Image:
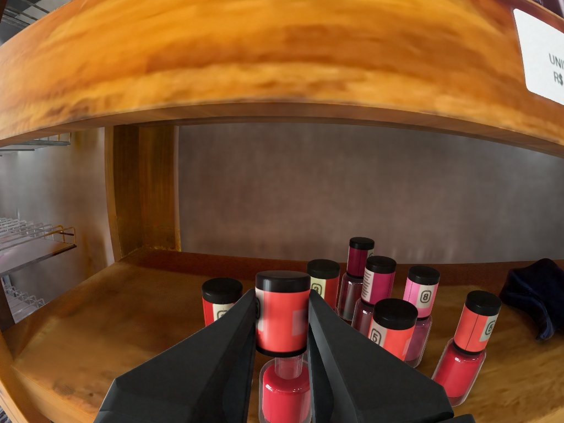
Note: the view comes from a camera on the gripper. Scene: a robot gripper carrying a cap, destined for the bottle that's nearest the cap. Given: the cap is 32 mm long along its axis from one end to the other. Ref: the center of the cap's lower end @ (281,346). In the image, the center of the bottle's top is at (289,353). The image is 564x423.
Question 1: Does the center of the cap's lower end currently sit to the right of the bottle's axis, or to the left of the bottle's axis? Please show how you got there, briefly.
Bottom at (281,346), bottle at (289,353)
Gap along the axis ≈ 10.2 mm
Pushed straight on, it lands at (280,363)
Its miss has a component of 8.4 px to the left
Scale that way ≈ 2.23 px/mm
Offset = 8.4 / 2.23 = 3.8 mm
=> left
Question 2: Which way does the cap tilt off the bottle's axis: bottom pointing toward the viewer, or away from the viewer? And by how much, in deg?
toward, 15°
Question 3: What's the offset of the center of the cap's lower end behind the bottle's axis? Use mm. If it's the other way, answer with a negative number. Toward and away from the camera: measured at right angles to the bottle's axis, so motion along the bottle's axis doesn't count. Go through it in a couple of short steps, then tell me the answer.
Bottom at (281,346), bottle at (289,353)
Gap along the axis ≈ 10.2 mm
Pushed straight on, it lands at (280,363)
Its miss has a component of 11.3 px toward the viewer
Scale that way ≈ 1.41 px/mm
Offset = 11.3 / 1.41 = 8.0 mm
=> -8.0
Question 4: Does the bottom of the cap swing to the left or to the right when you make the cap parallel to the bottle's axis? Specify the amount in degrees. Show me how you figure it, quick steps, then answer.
Bottom at (281,346)
30 mm back along its center line: (283,278)
If it were straight, that would be at (283,284)
The difference has a component of 0.9 px to the left
At about 2.59 px/mm, that's 0.9 / 2.59 = 0.3 mm
Its back end leans asin(0.3 / 30) = 1° that way, so its bottom points to the right
=> left, 1°
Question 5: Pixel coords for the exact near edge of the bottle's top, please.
(289,362)
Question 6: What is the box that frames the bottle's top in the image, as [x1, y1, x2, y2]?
[275, 344, 303, 362]
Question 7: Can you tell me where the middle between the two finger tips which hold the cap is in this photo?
(282,300)
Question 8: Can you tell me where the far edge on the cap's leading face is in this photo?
(281,337)
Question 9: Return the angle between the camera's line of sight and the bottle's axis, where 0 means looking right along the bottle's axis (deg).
50°
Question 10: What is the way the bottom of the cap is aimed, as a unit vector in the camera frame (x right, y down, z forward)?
[-0.03, 1.00, -0.07]
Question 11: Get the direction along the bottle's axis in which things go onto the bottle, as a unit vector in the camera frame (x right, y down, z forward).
[-0.03, 0.98, 0.19]
